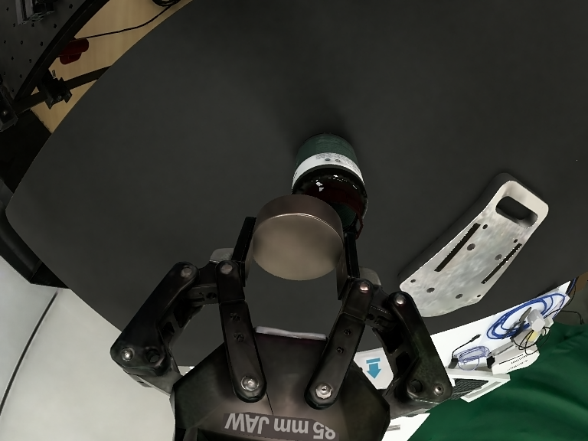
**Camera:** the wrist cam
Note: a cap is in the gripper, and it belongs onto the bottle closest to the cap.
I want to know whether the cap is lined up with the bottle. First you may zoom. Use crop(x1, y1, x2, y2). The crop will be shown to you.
crop(190, 100, 440, 350)
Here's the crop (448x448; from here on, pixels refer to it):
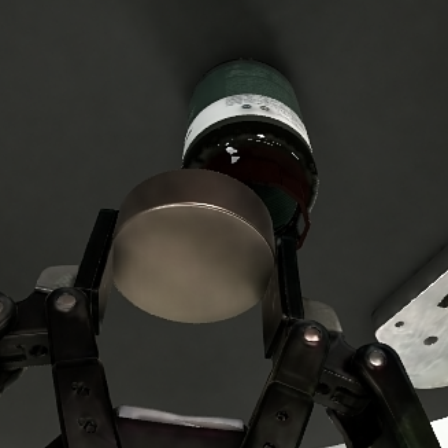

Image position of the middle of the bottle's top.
(252, 227)

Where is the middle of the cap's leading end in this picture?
(194, 233)

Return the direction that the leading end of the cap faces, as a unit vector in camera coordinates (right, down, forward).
[0.07, -0.64, 0.77]

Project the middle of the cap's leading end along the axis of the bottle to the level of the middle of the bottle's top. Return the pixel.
(197, 189)

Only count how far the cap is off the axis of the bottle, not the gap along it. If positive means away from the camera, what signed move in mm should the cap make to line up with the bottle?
+19 mm

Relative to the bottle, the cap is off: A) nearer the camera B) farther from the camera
A

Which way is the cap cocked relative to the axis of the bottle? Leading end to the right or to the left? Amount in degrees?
Right, 1 degree
